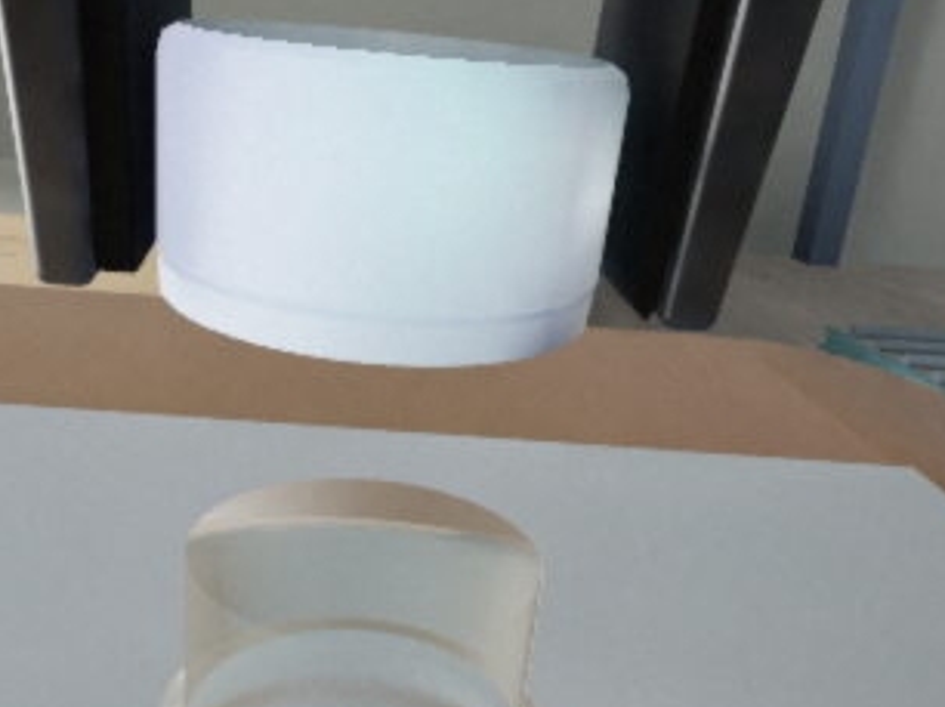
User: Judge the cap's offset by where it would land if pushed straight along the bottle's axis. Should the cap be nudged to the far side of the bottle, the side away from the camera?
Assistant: No
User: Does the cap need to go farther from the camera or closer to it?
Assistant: Closer to the camera, by 5 mm.
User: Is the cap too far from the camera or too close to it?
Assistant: Too far from the camera, by 5 mm.
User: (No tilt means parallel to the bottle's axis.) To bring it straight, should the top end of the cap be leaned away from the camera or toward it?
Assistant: Lean it 3.9 degrees away from the camera.
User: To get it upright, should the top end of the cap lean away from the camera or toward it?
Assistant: away
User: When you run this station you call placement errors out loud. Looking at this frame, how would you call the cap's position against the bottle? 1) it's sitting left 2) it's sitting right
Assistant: 1
